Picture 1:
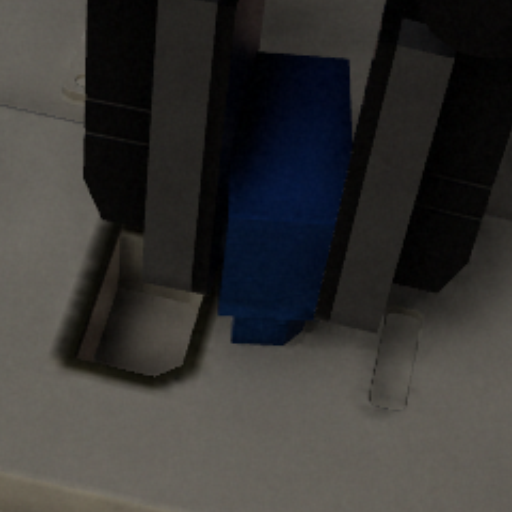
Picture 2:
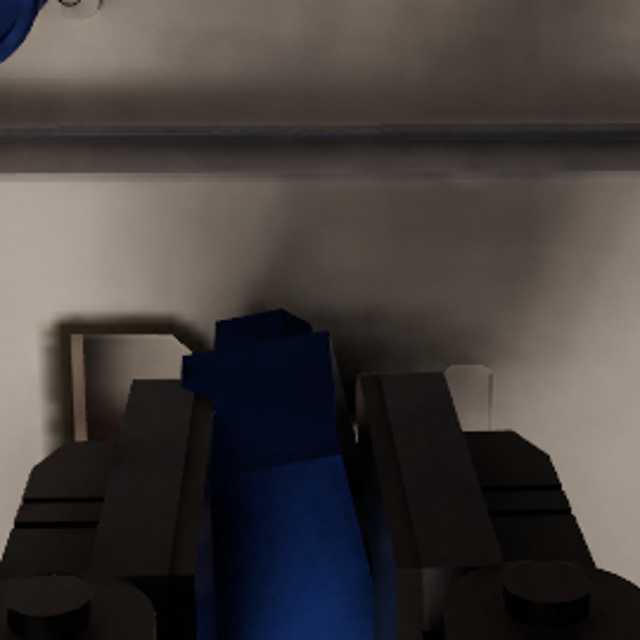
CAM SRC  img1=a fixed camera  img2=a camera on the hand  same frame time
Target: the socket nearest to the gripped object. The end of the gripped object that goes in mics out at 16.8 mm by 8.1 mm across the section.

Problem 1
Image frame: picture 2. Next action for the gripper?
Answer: Tilt the gripped object's rear end 6° toward the camera, pivoting on its leading end. Turn it 12° clockwise, as seen from its rear end. Shift the gripped object 12 mm left and 6 mm away from the camera. Then slide it straight in.

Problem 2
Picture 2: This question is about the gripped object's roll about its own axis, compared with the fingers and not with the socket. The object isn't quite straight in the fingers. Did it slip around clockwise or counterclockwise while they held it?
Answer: It slipped around counterclockwise, 11 degrees.

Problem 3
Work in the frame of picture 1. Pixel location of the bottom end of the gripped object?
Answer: [267, 281]

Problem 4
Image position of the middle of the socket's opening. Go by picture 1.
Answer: [148, 298]

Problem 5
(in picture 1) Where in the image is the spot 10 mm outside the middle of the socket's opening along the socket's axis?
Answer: [151, 239]

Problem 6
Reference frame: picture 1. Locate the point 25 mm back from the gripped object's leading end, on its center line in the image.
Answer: [290, 142]

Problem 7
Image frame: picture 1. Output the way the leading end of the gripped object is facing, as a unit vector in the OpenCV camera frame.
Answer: [-0.15, 0.50, 0.86]

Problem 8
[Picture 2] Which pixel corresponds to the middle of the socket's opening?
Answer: [138, 441]

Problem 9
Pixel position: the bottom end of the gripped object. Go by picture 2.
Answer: [281, 396]

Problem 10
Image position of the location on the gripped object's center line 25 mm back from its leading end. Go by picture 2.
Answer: [289, 584]

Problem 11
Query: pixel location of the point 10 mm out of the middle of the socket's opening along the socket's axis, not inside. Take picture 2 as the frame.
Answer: [129, 500]

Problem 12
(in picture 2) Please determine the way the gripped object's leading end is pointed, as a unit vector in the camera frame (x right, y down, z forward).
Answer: [0.00, -0.33, 0.94]

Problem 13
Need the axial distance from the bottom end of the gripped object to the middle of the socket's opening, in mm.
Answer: 2 mm

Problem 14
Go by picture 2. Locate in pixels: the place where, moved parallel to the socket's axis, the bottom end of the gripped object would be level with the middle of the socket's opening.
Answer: [281, 388]

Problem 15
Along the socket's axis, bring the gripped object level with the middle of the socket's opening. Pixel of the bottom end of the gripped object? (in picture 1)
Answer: [266, 290]
